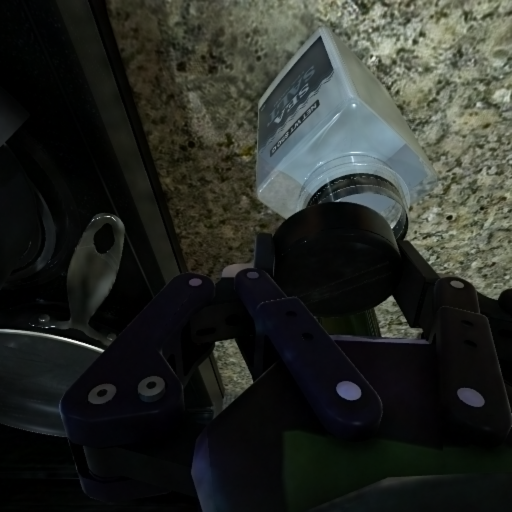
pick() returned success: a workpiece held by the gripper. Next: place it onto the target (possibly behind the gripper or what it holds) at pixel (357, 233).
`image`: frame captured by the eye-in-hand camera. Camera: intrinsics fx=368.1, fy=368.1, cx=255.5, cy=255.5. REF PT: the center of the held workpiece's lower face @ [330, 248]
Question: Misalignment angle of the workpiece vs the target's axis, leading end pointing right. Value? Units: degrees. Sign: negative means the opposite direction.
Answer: 1

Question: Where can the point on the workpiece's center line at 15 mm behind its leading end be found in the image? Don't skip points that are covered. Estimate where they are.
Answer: [334, 273]

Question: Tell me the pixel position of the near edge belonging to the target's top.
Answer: [349, 192]

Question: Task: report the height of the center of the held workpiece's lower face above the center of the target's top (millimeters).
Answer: 10 mm

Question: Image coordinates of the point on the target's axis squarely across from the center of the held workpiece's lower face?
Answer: [361, 248]

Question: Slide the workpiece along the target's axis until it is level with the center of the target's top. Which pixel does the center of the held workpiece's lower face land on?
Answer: [327, 234]
